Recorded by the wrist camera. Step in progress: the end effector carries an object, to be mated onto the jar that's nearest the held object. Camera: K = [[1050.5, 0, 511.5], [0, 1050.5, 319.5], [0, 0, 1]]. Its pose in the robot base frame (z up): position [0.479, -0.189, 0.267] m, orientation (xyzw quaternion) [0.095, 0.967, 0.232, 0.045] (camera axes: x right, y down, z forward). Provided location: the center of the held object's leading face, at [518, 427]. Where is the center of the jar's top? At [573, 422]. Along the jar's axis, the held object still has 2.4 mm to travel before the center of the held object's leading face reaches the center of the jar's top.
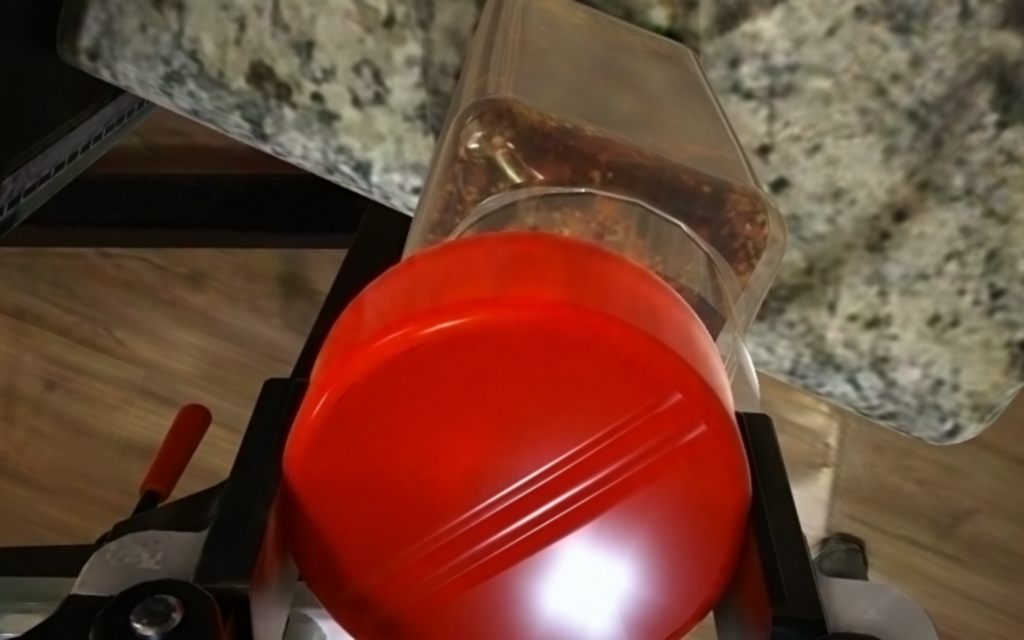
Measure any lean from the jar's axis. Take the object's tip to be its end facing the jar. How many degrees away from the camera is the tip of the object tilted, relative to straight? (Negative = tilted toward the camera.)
3°
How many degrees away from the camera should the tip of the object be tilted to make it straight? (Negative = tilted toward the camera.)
-3°
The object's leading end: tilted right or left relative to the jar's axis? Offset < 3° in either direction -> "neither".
neither
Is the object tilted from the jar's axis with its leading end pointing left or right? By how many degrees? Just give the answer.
Left, 1°
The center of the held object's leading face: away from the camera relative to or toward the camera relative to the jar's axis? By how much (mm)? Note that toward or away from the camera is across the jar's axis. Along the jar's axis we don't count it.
Toward, 0.6 mm
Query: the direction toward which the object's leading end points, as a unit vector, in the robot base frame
[0.02, 0.05, -1.00]
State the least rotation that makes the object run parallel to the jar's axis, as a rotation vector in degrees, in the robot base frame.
[-3, 1, 0]
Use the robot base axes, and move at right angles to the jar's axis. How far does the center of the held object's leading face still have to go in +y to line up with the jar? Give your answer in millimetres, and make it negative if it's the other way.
+2.1
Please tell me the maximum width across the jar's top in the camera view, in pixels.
370 px
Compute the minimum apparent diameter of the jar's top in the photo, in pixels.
311 px
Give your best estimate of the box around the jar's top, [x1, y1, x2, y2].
[390, 253, 759, 566]
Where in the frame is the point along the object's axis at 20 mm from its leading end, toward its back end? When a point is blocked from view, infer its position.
[514, 512]
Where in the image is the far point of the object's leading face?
[516, 596]
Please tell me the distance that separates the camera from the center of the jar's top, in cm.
14.6 cm
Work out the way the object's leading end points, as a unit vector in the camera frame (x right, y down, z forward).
[0.03, -0.41, 0.91]
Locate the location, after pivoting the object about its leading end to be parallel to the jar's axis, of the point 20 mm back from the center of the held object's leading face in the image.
[512, 519]
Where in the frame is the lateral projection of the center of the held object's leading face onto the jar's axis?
[573, 432]
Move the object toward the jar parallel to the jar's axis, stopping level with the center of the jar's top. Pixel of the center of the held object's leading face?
[519, 417]
